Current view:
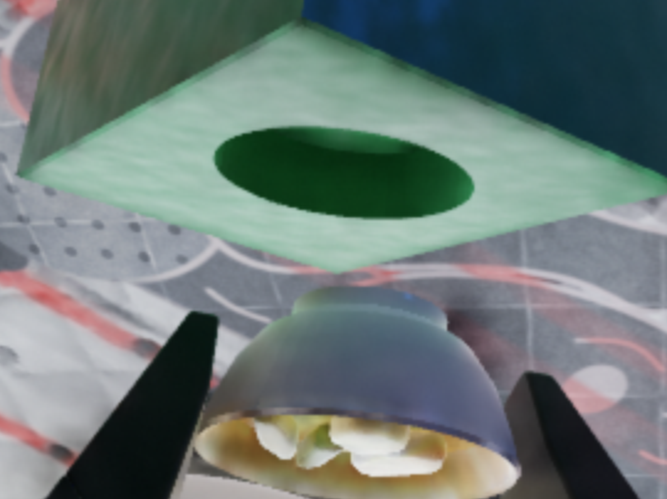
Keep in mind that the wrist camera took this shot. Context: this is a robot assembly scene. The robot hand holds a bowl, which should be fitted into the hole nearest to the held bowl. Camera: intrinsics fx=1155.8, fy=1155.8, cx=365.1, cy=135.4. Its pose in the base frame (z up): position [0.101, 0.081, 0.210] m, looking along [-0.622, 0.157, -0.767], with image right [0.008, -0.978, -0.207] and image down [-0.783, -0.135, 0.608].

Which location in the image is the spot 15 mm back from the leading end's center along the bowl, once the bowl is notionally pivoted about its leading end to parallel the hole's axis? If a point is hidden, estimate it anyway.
[357, 427]
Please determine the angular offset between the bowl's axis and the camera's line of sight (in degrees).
69
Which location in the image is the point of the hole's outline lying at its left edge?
[213, 162]
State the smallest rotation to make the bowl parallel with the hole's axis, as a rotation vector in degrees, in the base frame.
[-1, -8, -1]
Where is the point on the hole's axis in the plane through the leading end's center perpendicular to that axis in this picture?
[324, 332]
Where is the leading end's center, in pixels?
[370, 316]
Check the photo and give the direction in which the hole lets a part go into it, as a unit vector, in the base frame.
[0.49, 0.07, -0.87]
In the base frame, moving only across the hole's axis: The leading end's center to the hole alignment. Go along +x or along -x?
-x
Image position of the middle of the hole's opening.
[343, 177]
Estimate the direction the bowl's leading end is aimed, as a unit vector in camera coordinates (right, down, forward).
[0.10, -0.86, 0.50]
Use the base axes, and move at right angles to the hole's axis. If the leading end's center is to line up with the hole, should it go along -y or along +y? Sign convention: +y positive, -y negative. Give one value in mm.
8.1
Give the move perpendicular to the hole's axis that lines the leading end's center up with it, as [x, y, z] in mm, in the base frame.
[-11.8, 8.1, -6.0]
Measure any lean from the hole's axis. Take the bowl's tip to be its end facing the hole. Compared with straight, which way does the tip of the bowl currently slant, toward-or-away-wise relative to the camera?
Away from the camera
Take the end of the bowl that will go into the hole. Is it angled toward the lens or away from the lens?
Away from the lens
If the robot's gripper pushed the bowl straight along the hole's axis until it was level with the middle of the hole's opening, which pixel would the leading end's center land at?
[388, 150]
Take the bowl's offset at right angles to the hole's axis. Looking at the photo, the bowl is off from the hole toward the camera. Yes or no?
Yes
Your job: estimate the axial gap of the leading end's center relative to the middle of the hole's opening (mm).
24.5
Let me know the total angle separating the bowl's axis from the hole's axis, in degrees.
8
